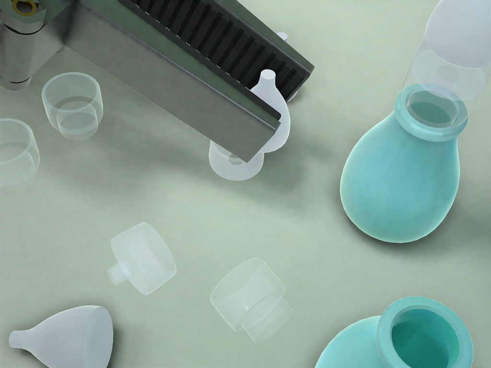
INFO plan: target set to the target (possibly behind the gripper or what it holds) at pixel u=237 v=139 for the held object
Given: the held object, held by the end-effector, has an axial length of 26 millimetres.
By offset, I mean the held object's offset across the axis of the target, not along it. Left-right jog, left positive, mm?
7.3 mm

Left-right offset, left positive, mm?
-7.3 mm

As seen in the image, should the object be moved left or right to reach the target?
Left

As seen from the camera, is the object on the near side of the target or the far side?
near
